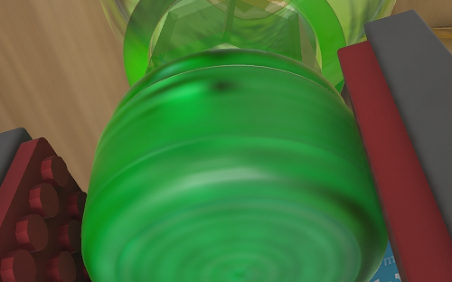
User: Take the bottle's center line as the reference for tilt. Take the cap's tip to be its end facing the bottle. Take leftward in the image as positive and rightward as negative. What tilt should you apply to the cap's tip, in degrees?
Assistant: -7°

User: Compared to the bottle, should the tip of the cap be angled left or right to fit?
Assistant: Right.

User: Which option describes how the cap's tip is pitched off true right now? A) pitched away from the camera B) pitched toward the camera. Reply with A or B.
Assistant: B

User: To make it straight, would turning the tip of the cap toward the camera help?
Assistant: No

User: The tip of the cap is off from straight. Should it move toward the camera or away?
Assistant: away

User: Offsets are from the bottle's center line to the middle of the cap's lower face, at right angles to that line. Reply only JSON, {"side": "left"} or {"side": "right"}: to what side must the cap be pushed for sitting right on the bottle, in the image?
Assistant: {"side": "left"}

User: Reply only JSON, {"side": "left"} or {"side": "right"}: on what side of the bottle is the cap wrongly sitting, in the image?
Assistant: {"side": "right"}

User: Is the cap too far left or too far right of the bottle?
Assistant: right
